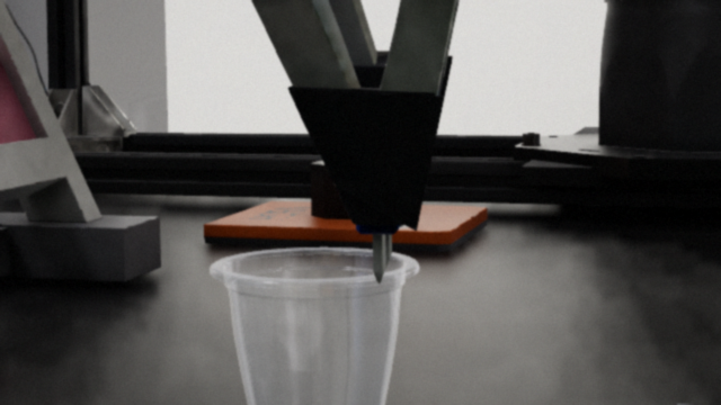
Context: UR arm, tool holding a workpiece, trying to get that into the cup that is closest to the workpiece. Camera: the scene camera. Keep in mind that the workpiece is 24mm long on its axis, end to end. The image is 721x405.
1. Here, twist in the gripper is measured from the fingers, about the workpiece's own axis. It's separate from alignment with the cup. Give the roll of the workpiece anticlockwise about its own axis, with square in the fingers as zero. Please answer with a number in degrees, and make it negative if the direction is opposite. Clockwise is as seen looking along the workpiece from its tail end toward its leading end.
0
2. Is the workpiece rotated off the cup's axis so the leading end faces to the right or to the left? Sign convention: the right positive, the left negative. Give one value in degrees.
+1
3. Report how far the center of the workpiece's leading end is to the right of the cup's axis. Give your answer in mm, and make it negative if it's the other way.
+13.7
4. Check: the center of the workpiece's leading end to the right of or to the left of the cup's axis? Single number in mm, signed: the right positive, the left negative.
+13.7
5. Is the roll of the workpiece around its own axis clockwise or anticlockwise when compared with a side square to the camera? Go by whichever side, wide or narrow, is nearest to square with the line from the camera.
clockwise
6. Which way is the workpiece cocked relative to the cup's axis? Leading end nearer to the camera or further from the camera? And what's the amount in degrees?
4° further
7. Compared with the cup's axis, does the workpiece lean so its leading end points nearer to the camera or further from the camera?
further
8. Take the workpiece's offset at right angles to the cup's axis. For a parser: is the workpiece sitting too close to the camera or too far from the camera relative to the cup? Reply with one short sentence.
It is too close to the camera.
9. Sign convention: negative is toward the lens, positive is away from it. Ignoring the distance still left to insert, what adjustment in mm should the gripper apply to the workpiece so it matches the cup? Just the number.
18.4
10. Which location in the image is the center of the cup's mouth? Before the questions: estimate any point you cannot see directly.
(314, 262)
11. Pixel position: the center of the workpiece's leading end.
(383, 274)
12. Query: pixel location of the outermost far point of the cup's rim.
(316, 248)
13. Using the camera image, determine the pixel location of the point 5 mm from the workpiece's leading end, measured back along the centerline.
(382, 249)
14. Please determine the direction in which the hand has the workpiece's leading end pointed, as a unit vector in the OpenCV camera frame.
[0.02, 0.98, 0.19]
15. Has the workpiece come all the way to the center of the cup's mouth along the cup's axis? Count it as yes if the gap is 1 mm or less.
yes
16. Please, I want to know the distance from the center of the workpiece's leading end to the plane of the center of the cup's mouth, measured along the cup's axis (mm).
0.6
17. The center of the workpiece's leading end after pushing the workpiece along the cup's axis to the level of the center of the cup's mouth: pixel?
(383, 277)
